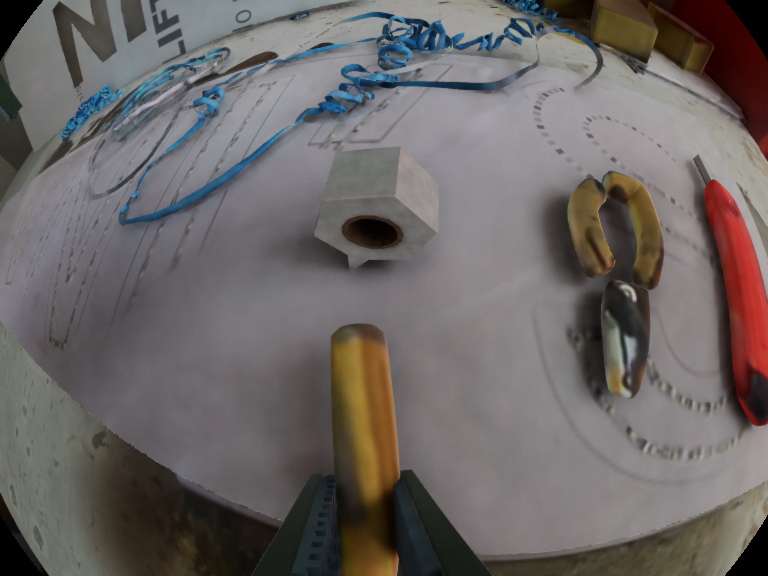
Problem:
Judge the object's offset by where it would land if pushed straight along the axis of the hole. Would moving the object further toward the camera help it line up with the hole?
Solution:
No

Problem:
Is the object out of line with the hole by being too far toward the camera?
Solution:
Yes

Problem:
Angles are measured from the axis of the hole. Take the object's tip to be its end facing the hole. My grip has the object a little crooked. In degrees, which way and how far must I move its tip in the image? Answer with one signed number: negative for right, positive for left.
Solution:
-7.8°

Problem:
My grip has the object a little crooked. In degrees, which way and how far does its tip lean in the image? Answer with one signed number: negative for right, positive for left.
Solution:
7.8°
